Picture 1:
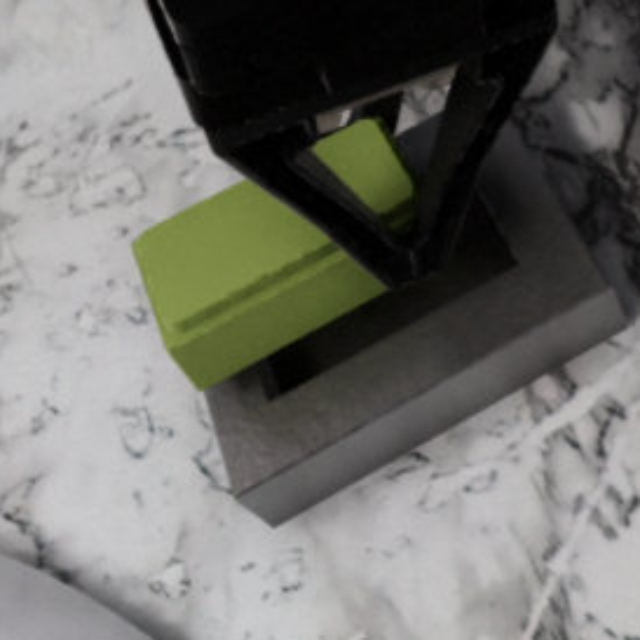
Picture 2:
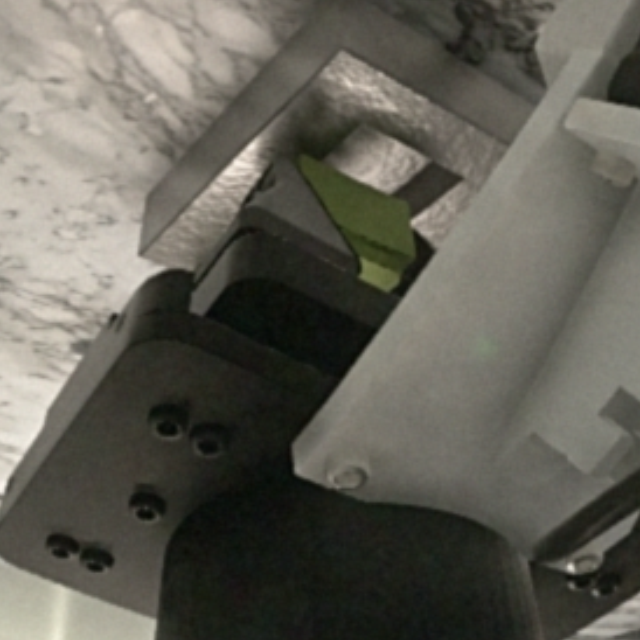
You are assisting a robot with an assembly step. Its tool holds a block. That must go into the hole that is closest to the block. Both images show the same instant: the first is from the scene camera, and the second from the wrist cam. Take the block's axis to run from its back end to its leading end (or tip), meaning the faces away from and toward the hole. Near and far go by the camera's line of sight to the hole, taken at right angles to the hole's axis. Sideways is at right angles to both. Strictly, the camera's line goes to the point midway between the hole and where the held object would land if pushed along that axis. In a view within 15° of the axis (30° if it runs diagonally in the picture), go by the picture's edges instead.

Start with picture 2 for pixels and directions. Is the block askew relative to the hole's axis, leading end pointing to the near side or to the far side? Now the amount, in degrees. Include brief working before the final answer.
Leading end at (287, 254)
10 mm back along its center line: (287, 283)
If it were straight, that would be at (286, 285)
The difference has a component of 2.1 px to the near side
At about 2.24 px/mm, that's 2.1 / 2.24 = 0.9 mm
Its back end leans asin(0.9 / 10) = 5° that way, so its leading end points to the far side
Final answer: far side, 5 deg

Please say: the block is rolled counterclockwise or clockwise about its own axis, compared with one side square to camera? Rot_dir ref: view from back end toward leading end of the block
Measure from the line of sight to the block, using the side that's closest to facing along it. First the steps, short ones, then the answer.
Across its leading end, its midline runs from (233, 231) to (337, 274)
Square to the camera, that would run from (226, 254) to (348, 253)
So it's rolled about 32° clockwise
Final answer: clockwise

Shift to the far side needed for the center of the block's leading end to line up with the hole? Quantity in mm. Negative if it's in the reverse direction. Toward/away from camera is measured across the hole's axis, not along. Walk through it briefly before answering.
Picture 2: leading end at (287, 254), hole at (334, 220)
Picture 1: leading end at (305, 270), hole at (370, 276)
Let g be the gap along the axis, d the offset away from picture 2's camera, and s the offset to the right in picture 2
s ≈ -12.4 mm
In picture 2 it looks 8.4 mm out along the axis: 0.78 g + 0.62 d + 0.02 s = 8.4
In picture 1 it looks -11.3 mm across the axis (right is positive): -0.9 d + 0.44 s = -11.3
Solving: g = 5.9 mm, d = 6.5 mm
Final answer: -6.5
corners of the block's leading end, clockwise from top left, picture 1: (162, 286), (399, 162), (454, 254), (199, 393)
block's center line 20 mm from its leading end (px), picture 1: (278, 222)
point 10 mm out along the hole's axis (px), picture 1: (356, 256)
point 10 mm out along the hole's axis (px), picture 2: (335, 251)
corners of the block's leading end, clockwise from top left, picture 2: (301, 152), (409, 203), (276, 335), (178, 298)
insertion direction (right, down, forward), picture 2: [0.00, -0.74, 0.67]
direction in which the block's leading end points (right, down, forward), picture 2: [-0.02, -0.67, 0.74]
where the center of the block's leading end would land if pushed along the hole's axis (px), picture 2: (287, 236)
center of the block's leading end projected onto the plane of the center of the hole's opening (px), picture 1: (314, 281)

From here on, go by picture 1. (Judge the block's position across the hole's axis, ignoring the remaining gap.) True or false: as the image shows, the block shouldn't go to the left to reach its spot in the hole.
True
